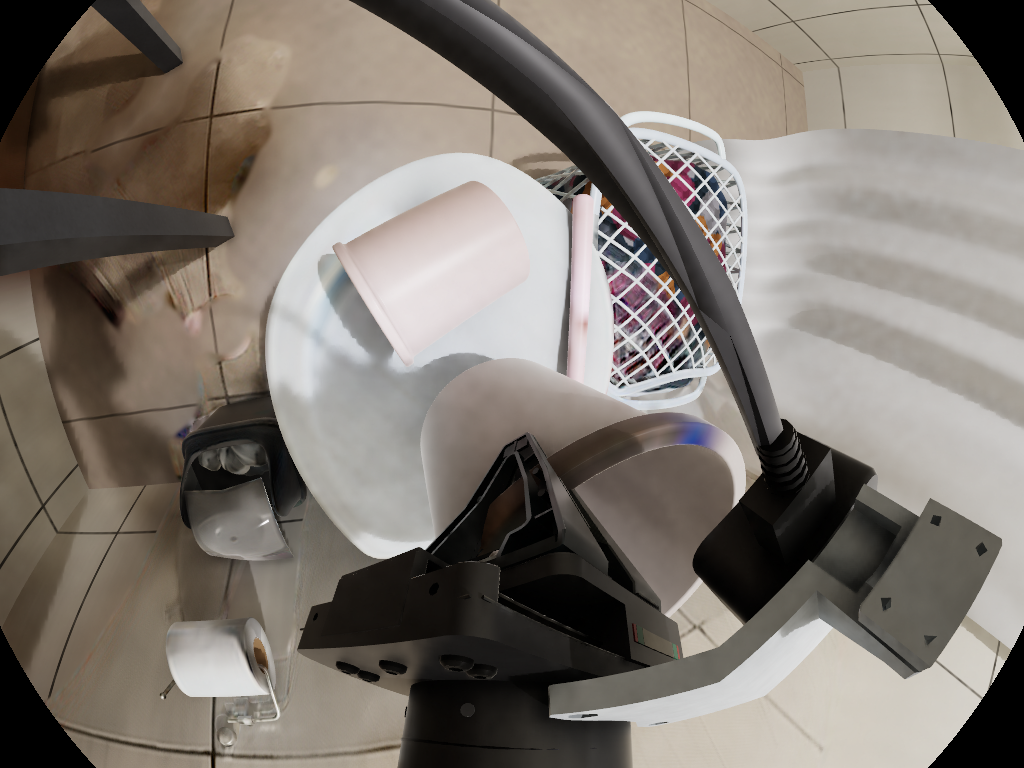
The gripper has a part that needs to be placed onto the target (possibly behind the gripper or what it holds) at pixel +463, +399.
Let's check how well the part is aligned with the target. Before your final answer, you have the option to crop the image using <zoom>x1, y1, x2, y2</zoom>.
<zoom>290, 170, 740, 620</zoom>
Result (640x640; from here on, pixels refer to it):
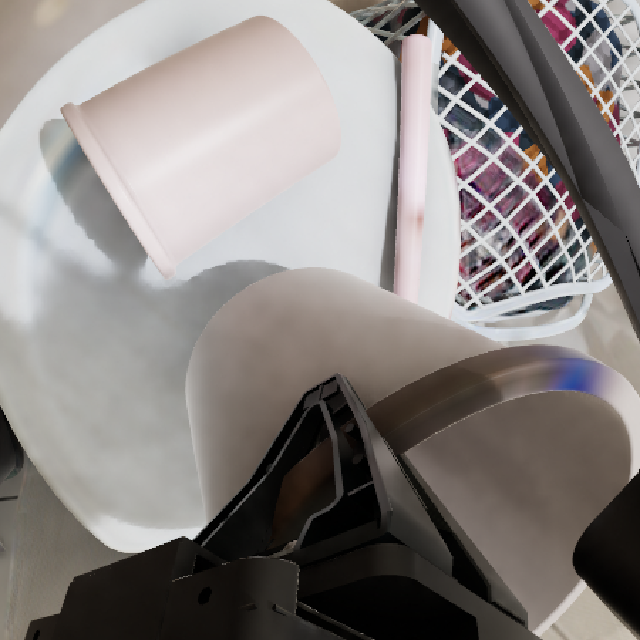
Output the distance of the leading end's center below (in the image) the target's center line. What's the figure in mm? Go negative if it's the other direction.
+5
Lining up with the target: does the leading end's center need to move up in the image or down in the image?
up
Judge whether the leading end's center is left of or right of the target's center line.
right
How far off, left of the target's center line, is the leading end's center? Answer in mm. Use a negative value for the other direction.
-11
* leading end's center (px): [300, 378]
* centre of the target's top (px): [246, 326]
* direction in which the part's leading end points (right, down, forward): [-0.37, -0.35, 0.86]
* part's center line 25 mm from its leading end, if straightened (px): [316, 398]
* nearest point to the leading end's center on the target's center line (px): [281, 374]
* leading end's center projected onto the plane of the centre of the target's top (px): [262, 331]
